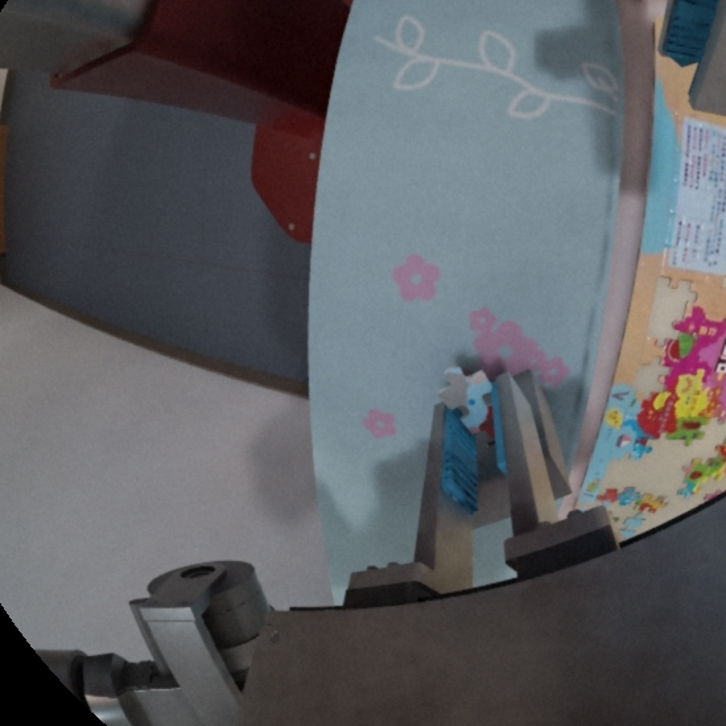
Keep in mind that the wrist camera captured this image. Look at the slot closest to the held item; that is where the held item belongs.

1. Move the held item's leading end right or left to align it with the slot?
right
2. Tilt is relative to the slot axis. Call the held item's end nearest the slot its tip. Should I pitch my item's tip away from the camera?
No.
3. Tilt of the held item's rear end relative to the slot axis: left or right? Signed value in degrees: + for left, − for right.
3.5
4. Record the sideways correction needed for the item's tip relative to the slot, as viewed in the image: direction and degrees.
Left, 3.5°
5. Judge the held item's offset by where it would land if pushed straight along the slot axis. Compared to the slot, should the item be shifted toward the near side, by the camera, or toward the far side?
Toward the far side, 3 mm.
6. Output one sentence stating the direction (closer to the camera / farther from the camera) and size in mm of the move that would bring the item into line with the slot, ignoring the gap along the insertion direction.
Move it 3 mm farther from the camera.
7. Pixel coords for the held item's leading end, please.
(498, 435)
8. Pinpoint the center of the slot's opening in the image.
(508, 436)
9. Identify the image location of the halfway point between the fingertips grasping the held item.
(482, 407)
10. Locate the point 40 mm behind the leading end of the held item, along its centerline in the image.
(451, 372)
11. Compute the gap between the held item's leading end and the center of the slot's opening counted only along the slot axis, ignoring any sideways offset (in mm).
5 mm
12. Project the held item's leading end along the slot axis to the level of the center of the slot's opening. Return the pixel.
(503, 443)
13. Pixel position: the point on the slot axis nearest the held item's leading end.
(504, 429)
